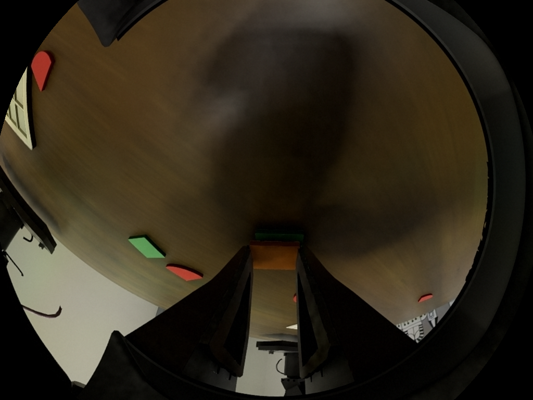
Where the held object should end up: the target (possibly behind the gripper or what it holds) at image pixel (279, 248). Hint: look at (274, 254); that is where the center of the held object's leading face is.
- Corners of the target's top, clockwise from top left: (254, 233), (304, 234), (299, 260), (258, 259)
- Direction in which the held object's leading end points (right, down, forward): [0.06, -0.67, 0.74]
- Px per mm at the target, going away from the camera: 1.0
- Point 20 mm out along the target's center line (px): (277, 281)
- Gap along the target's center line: 3.2 mm
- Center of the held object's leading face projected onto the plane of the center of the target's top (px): (274, 249)

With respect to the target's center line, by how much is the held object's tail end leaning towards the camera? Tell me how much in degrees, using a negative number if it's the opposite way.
-1

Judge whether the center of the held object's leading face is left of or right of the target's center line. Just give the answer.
Left

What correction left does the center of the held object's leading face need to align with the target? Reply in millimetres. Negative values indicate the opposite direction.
-2.4

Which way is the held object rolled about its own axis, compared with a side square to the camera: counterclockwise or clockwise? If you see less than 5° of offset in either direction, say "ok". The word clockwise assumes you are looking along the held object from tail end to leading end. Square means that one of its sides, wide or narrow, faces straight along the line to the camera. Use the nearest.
ok

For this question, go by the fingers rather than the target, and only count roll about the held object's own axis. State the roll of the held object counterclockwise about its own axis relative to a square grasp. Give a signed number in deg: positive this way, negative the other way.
0
